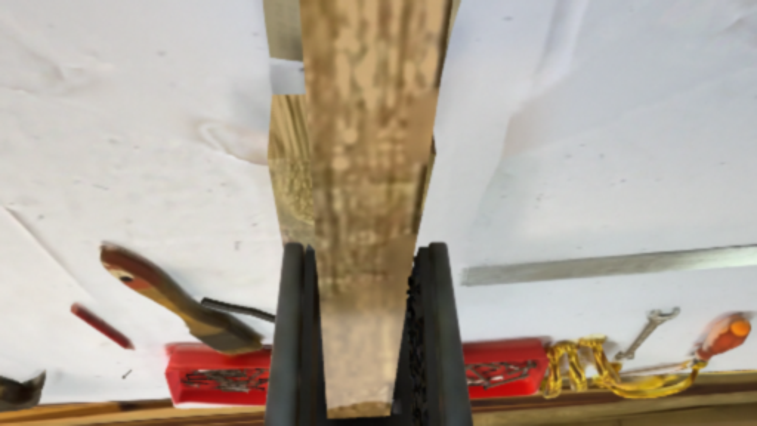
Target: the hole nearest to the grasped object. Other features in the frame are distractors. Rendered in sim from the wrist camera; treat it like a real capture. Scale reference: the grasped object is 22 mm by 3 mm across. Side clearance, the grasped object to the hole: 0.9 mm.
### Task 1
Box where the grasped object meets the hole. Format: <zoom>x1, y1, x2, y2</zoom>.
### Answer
<zoom>280, 266, 440, 426</zoom>
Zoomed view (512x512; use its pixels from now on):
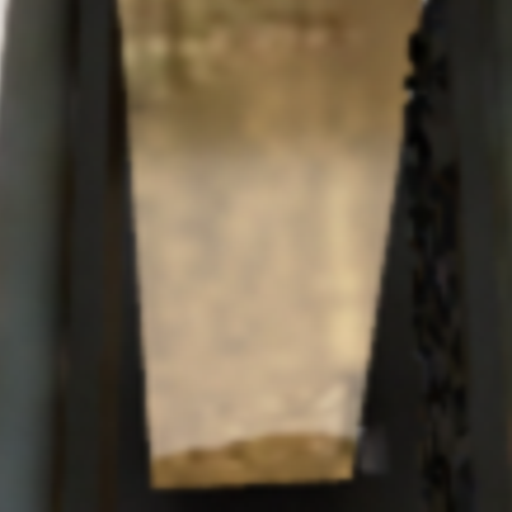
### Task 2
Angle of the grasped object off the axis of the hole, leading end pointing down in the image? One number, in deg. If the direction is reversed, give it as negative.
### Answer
7.3
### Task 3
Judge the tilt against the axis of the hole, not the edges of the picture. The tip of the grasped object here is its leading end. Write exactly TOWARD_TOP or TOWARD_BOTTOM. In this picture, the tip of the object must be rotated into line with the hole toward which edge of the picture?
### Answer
TOWARD_TOP
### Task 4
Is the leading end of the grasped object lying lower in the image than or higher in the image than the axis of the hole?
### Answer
Lower
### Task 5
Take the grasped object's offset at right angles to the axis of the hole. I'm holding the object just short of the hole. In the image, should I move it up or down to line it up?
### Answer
up
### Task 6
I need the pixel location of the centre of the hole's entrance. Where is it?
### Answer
(267, 452)
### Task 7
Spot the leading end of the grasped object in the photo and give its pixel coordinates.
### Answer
(251, 470)
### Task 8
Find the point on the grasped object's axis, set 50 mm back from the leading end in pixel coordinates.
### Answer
(260, 259)
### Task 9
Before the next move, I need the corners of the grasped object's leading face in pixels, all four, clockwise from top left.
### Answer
(152, 461), (348, 452), (350, 478), (152, 488)
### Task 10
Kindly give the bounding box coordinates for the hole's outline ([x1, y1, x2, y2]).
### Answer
[162, 426, 373, 479]
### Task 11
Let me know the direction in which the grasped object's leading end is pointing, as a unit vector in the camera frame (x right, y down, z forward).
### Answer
[-0.04, 0.64, 0.76]
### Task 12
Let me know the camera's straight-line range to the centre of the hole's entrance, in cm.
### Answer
21.9 cm
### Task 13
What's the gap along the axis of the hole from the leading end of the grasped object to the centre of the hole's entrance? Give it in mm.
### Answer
Can't tell exactly when looking along the axis: about 0 to 17 mm. A look from the side would help.
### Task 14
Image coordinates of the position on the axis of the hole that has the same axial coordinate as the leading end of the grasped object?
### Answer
(268, 447)
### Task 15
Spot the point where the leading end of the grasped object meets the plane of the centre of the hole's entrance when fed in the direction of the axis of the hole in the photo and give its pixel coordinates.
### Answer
(251, 475)
